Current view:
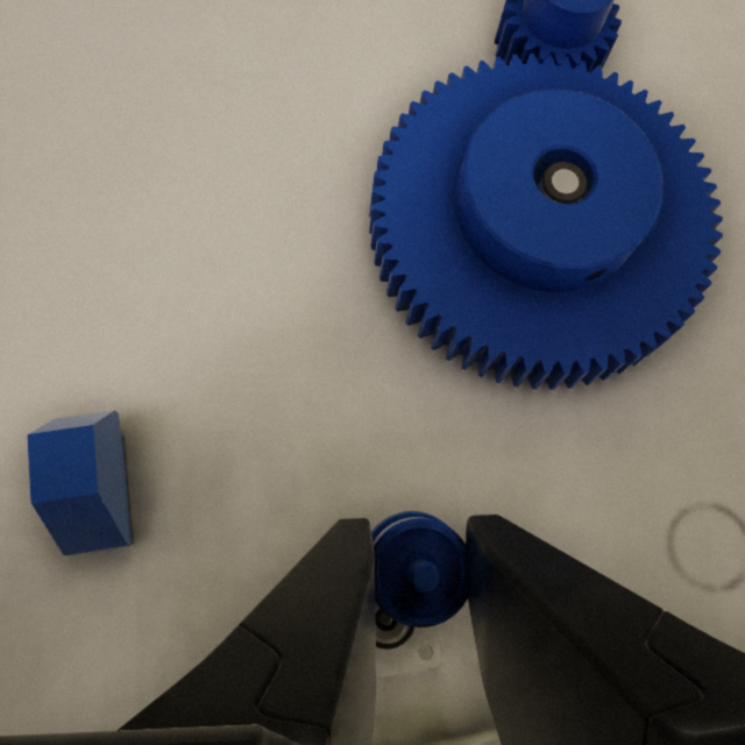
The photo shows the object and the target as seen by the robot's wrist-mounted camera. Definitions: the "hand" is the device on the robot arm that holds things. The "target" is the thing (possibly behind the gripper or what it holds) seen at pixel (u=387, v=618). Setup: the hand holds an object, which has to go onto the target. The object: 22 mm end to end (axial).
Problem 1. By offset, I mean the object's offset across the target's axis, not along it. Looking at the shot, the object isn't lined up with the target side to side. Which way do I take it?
Left
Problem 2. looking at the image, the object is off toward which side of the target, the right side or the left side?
the right side
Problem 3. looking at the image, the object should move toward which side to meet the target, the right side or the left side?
the left side
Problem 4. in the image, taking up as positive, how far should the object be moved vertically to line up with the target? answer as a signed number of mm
-7.7 mm
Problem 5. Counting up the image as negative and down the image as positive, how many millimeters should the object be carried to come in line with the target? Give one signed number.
+7.7 mm
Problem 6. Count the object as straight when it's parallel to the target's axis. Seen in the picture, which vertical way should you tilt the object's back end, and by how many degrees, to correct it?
Up, 8.8°
